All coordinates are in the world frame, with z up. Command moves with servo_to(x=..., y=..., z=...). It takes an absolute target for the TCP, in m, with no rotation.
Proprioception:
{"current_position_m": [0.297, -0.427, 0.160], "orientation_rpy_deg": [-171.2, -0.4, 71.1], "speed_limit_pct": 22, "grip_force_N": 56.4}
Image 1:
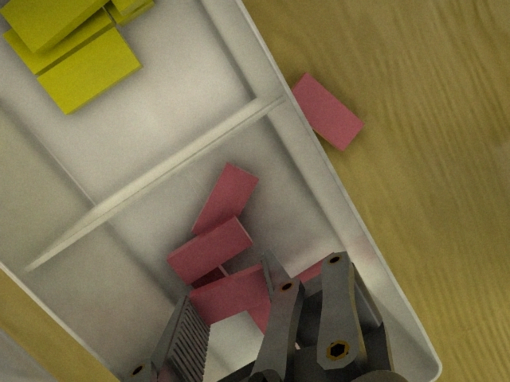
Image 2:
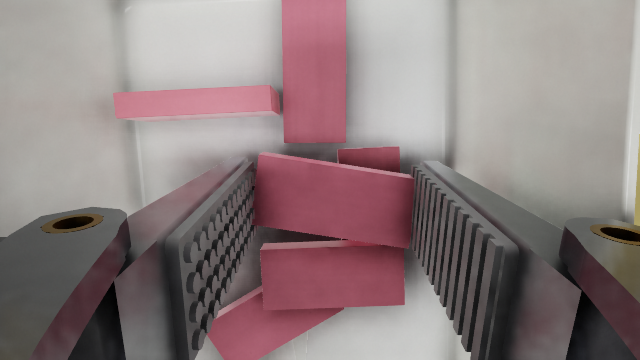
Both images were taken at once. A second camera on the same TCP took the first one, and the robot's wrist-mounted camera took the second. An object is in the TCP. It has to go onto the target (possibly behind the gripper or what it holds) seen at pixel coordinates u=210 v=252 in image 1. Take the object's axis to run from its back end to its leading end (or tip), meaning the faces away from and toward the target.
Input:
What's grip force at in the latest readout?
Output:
56.4 N

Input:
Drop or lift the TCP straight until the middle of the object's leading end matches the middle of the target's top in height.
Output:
servo_to(x=0.297, y=-0.427, z=0.156)
